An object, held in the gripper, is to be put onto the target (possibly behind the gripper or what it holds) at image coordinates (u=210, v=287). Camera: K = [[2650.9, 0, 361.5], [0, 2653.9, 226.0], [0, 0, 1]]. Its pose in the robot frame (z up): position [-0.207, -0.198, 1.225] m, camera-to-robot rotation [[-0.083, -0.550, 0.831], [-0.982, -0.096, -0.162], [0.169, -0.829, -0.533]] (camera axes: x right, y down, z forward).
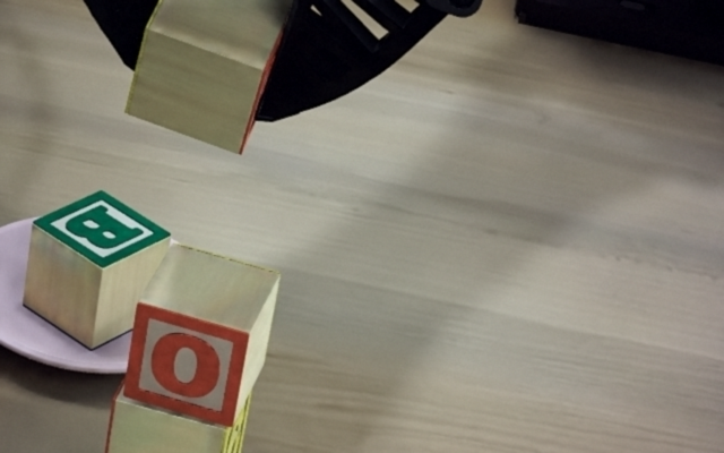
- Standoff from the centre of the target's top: 44.0 mm
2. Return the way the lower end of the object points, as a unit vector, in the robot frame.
[0.24, 0.05, -0.97]
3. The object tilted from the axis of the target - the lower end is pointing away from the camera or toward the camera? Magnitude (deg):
Away, 13 deg
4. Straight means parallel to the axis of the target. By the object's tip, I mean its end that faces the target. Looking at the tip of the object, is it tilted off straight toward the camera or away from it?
Away
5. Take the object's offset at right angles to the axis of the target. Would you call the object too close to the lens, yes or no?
No
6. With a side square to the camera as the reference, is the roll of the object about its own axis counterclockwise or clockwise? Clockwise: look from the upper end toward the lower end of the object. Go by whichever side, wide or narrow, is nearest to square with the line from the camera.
Clockwise
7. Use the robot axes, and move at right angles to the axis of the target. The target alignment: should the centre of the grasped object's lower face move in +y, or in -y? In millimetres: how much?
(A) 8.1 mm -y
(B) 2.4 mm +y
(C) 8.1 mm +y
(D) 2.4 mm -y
A
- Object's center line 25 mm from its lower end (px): (220, 23)
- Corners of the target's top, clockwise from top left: (172, 241), (282, 272), (249, 335), (136, 302)
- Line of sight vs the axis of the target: 56 deg
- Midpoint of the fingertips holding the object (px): (198, 86)
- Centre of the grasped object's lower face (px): (199, 97)
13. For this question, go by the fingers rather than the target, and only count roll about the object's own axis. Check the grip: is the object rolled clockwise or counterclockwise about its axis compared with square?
Counterclockwise
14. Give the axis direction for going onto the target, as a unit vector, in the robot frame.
[0.00, 0.00, -1.00]
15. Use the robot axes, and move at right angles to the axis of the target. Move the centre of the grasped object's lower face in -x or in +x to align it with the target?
-x
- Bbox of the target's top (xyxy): [136, 241, 282, 335]
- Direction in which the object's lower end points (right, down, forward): [-0.24, 0.67, 0.70]
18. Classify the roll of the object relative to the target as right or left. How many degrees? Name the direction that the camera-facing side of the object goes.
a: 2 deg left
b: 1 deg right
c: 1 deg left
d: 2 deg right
d
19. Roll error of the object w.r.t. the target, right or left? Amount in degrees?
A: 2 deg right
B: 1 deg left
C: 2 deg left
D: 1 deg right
A
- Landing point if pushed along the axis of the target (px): (176, 245)
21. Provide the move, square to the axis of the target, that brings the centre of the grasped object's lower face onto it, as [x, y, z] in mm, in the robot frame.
[-17.1, -8.1, 0.0]
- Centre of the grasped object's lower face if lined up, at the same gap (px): (235, 137)
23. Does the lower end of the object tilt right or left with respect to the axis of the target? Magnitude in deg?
Left, 5 deg
